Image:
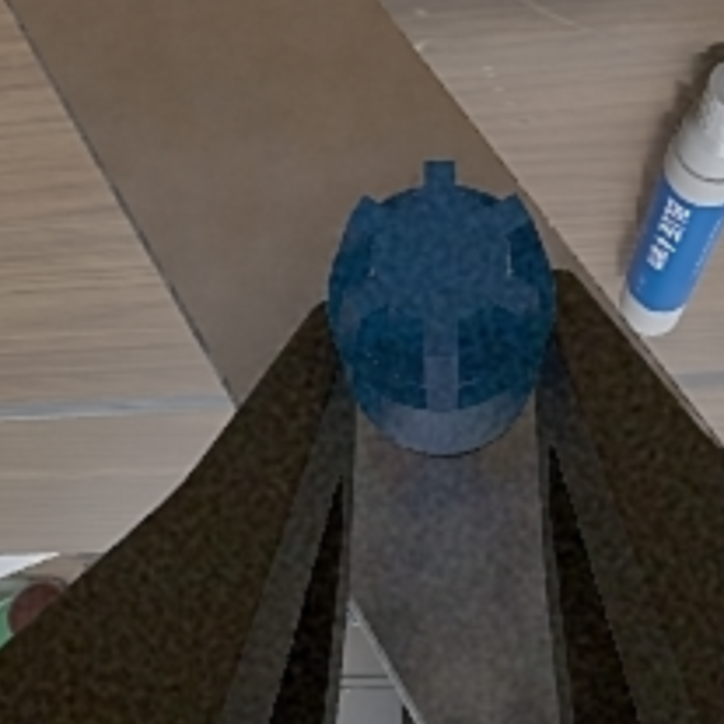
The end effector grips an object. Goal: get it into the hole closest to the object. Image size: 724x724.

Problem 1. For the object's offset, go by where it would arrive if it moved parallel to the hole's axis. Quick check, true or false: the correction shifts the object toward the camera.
False
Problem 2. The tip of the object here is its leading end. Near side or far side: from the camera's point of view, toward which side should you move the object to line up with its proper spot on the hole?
Far side
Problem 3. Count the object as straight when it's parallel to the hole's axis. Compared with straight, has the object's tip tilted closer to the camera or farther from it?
Farther from the camera.
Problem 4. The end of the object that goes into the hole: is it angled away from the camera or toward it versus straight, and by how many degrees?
Away from the camera, 3°
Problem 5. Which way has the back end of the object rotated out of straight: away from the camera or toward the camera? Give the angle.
Toward the camera, 3°
